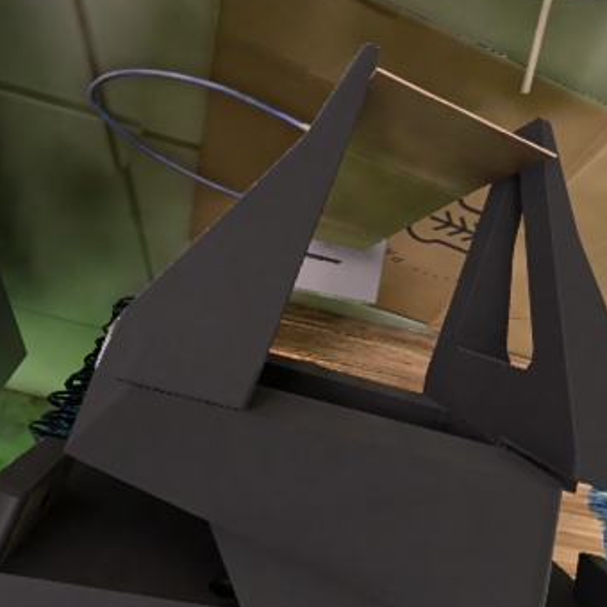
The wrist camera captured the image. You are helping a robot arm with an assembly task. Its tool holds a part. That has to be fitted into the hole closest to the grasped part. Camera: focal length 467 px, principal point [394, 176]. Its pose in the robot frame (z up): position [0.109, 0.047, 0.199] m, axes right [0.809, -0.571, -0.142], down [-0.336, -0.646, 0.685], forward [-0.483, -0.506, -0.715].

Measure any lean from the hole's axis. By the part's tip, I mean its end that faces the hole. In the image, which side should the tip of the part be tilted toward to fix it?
Right

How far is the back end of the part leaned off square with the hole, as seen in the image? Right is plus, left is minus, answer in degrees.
4°

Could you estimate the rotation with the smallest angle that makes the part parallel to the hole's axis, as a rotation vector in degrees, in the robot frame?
[1, -4, 3]

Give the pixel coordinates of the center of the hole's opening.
[297, 251]

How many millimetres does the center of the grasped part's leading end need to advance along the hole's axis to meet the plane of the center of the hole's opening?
Can't tell exactly when looking along the axis: probably 0 to 9 mm. A side view would settle it.

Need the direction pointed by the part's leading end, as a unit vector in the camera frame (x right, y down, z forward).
[-0.34, 0.30, 0.89]

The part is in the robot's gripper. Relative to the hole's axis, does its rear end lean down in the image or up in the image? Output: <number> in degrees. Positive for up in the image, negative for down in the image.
3

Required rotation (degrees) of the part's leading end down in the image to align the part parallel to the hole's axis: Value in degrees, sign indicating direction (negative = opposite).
-3

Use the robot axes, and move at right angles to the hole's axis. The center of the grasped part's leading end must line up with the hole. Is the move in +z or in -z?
+z

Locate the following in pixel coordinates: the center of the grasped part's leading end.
[323, 241]

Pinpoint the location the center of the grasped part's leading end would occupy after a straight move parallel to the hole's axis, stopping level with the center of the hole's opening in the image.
[321, 242]

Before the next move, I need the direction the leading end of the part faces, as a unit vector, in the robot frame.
[-0.81, -0.45, -0.38]

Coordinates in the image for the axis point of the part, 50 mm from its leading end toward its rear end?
[347, 219]

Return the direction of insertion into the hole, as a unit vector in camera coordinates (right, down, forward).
[-0.27, 0.26, 0.93]

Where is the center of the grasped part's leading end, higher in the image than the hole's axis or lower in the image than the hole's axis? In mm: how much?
Higher, 5.3 mm

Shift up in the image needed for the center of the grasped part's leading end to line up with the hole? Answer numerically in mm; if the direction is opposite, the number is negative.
-5.3

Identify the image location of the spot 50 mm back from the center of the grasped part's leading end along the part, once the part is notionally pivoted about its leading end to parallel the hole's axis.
[338, 225]
